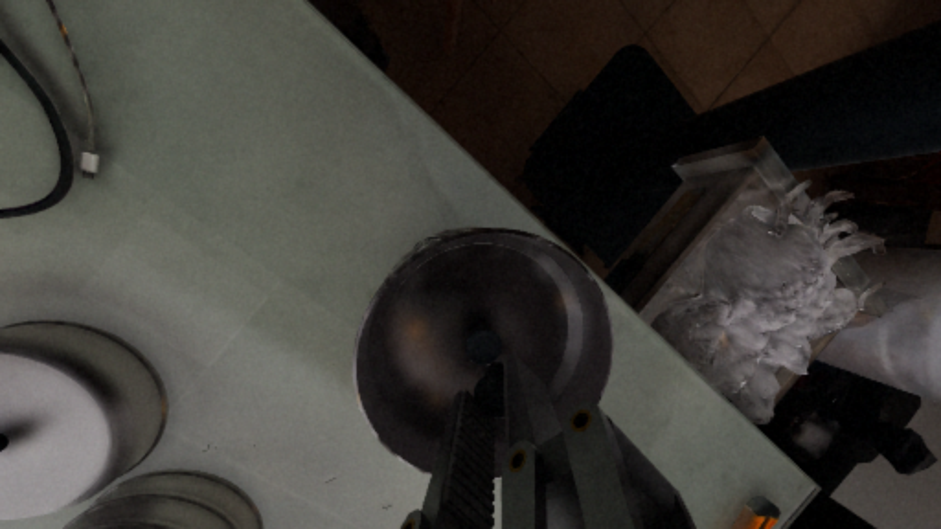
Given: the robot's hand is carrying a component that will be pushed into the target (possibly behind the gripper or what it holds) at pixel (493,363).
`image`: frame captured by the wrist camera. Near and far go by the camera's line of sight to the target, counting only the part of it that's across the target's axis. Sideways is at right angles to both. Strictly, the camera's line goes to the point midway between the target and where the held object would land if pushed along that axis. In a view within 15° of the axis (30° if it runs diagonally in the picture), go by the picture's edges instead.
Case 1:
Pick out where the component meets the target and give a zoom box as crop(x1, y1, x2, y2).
crop(270, 49, 750, 529)
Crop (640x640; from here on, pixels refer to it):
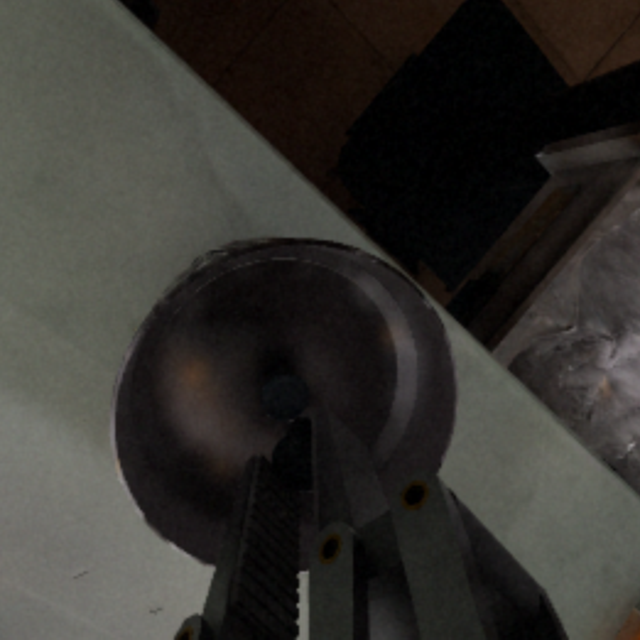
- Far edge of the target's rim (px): (361, 548)
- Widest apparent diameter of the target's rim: 348 px
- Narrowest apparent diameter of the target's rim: 315 px

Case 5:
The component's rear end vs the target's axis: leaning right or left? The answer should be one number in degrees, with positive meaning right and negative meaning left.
-14.8

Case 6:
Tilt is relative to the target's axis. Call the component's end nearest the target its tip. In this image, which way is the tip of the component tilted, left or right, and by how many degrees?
Right, 14.8 degrees
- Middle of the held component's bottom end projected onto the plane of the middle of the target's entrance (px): (296, 419)
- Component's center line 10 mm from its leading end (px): (304, 451)
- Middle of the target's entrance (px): (298, 418)
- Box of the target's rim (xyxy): [118, 246, 455, 572]
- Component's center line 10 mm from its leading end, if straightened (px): (311, 448)
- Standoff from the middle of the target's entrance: 13.0 mm
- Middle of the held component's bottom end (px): (304, 434)
